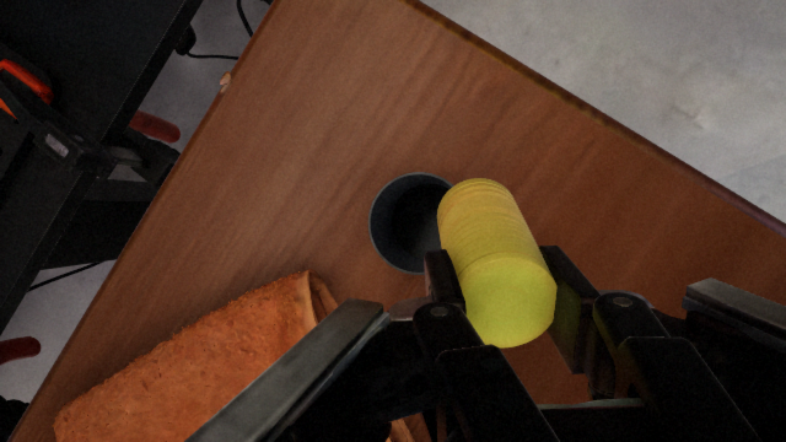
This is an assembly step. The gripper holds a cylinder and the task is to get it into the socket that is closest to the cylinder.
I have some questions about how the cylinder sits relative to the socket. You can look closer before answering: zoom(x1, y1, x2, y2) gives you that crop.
zoom(320, 30, 710, 420)
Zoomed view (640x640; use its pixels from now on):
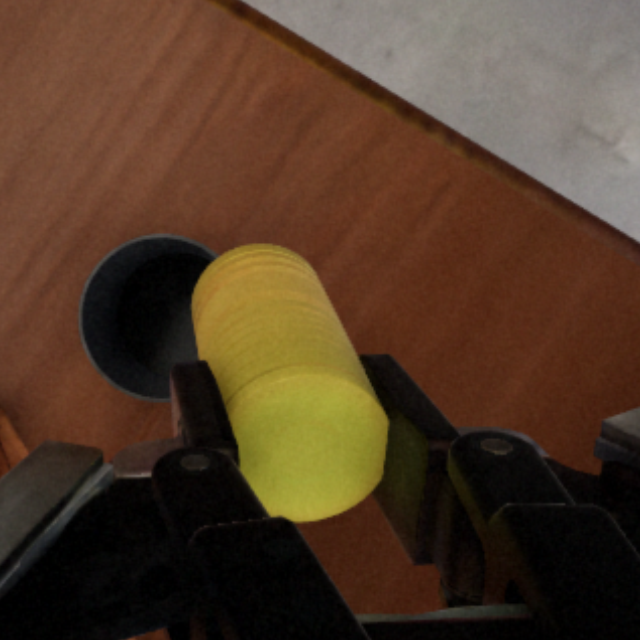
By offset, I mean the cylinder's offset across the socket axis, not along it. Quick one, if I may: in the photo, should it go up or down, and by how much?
Down, 3.7 mm
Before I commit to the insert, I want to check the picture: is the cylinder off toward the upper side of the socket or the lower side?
It's off toward the upper side in the picture.
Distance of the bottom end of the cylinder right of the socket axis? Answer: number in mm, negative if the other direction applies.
24.2
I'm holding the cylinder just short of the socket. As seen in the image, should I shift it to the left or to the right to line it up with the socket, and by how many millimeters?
To the left, 24.2 mm
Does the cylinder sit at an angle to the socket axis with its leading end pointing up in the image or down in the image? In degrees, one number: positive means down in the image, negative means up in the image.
-25
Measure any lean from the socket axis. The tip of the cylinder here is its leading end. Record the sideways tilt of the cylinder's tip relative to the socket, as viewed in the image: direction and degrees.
Left, 7°
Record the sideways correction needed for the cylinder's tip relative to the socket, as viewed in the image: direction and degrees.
Right, 7°
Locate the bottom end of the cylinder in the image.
(256, 304)
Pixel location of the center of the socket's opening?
(161, 318)
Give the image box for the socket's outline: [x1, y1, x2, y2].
[82, 238, 241, 397]
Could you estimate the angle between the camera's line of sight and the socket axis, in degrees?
6
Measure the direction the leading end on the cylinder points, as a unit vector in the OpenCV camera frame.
[0.00, -0.43, 0.90]
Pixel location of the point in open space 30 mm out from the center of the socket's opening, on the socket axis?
(148, 320)
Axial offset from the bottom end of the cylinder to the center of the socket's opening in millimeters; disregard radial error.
Hard to tell when looking along the axis: roughly 8 to 33 mm. A side view would help.
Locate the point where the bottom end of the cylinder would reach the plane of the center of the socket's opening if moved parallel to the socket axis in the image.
(255, 303)
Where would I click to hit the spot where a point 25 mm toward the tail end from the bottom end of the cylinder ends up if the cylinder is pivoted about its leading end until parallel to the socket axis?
(257, 304)
